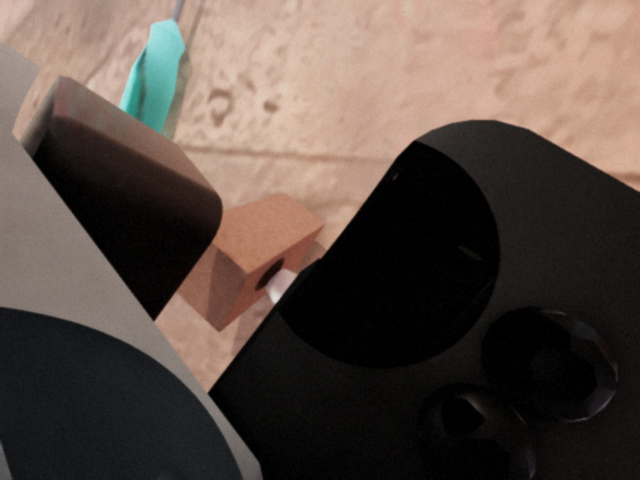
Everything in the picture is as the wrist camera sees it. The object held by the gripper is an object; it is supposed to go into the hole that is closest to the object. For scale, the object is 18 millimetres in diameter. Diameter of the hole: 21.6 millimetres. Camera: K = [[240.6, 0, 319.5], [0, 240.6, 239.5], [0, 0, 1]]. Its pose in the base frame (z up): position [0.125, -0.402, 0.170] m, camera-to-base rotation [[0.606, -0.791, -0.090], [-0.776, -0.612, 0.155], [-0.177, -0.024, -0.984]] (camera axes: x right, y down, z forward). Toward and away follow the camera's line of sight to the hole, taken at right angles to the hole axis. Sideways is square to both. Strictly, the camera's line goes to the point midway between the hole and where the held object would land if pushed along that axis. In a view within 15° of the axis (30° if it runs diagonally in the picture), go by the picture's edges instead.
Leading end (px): [276, 279]
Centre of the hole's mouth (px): [270, 274]
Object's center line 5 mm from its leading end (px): [283, 286]
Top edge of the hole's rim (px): [284, 258]
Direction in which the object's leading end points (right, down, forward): [-0.75, -0.60, 0.28]
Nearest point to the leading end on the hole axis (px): [276, 279]
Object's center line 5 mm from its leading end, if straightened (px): [283, 286]
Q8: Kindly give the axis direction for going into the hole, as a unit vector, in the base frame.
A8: [0.00, 1.00, 0.00]
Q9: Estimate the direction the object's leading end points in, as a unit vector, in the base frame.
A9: [0.00, 0.99, -0.13]
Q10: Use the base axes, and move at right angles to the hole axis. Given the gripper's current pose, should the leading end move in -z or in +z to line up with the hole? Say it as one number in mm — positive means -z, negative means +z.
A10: +0.1
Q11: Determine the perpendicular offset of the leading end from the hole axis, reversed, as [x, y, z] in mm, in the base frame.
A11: [-0.1, 0.0, -0.1]
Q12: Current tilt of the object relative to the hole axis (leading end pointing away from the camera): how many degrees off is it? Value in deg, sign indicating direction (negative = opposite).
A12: +7
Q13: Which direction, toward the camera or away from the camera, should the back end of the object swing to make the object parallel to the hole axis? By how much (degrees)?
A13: Away, 7°
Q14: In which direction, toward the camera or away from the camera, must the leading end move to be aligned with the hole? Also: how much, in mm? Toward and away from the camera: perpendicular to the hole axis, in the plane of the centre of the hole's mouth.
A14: Unclear from this view: somewhere between 7.0 mm toward and 4.0 mm away. I'd look again from closer, or from another side.
